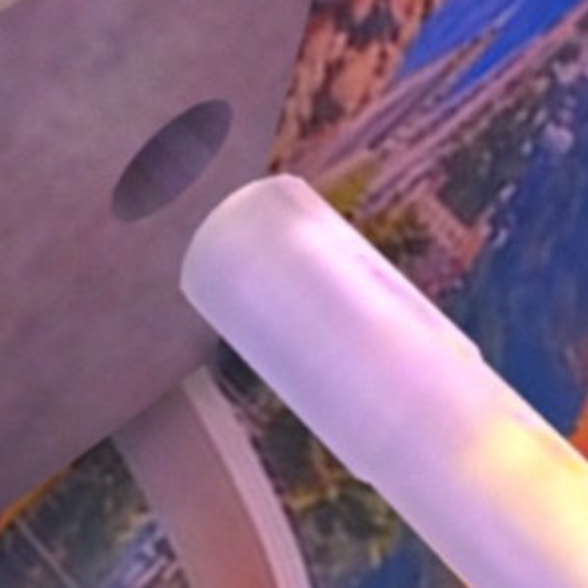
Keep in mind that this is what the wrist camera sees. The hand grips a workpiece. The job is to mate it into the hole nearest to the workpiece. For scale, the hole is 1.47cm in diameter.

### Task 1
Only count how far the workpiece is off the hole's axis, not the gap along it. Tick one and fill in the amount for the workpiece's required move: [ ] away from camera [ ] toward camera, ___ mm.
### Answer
Away from camera, 9 mm
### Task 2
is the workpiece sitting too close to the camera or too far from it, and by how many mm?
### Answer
too close to the camera, 9 mm
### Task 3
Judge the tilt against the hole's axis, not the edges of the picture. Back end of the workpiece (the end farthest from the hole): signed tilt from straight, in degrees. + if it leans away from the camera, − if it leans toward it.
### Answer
-8°
